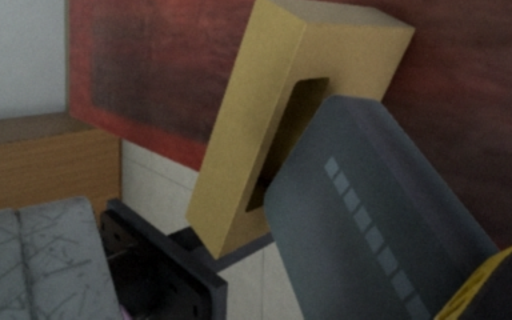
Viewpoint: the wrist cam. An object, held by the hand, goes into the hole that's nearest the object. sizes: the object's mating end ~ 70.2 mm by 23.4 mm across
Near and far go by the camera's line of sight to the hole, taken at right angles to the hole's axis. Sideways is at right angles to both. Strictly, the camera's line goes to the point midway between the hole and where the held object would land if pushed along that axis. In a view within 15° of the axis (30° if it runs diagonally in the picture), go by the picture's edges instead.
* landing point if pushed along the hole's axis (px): (295, 133)
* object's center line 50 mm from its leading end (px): (373, 260)
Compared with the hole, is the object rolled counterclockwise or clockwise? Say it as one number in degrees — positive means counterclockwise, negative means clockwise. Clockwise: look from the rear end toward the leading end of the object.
-1
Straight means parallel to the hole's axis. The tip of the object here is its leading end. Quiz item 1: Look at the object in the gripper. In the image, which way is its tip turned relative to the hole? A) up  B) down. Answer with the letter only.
A
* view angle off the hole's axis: 63°
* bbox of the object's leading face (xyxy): [261, 91, 368, 195]
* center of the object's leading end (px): (312, 148)
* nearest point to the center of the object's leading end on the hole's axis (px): (303, 161)
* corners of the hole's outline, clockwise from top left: (296, 80), (331, 76), (279, 198), (243, 214)
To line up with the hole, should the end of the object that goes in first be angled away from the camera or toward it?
toward
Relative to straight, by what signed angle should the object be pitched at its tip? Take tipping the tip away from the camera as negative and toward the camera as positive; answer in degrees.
+9°
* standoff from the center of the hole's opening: 10.8 mm
